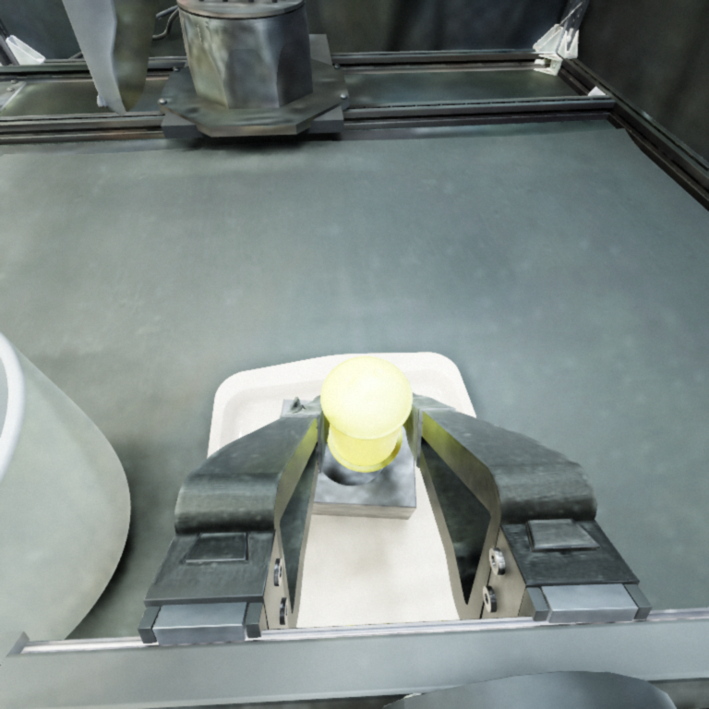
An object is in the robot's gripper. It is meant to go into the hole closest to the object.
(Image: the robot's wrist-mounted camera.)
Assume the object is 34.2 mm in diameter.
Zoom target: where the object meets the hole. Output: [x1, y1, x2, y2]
[280, 360, 470, 550]
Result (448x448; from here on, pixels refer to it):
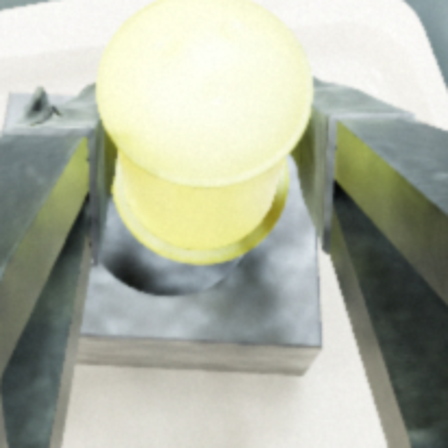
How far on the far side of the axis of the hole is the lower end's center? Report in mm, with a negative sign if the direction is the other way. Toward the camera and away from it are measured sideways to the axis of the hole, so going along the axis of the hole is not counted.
+1.9
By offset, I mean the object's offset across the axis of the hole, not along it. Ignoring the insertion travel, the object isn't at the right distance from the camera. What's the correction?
Bring it closer to the camera.
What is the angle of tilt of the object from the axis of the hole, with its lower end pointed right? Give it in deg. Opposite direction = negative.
+1.1
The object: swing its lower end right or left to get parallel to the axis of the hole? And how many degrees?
left, 1.1 degrees
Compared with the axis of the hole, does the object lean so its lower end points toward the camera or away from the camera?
away
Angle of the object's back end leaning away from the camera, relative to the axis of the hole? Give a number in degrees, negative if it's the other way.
-2.3
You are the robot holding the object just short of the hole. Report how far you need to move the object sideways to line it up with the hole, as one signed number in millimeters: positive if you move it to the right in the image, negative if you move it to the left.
-5.6 mm
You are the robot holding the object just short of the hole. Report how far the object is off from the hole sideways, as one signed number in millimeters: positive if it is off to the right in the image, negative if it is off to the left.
+5.6 mm
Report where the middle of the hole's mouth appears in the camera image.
[169, 209]
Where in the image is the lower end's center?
[199, 175]
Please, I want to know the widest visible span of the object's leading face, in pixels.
177 px
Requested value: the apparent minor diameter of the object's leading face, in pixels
169 px
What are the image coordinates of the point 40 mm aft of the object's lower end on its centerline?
[204, 85]
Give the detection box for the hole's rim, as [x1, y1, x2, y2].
[84, 131, 254, 296]
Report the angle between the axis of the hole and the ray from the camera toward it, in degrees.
20.0 degrees
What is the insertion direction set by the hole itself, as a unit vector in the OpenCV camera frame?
[-0.02, 0.57, 0.82]
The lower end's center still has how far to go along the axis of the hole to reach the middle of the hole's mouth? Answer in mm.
14.2 mm
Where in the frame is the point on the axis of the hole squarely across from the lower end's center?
[170, 183]
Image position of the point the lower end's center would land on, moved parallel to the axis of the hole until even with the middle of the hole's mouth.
[197, 202]
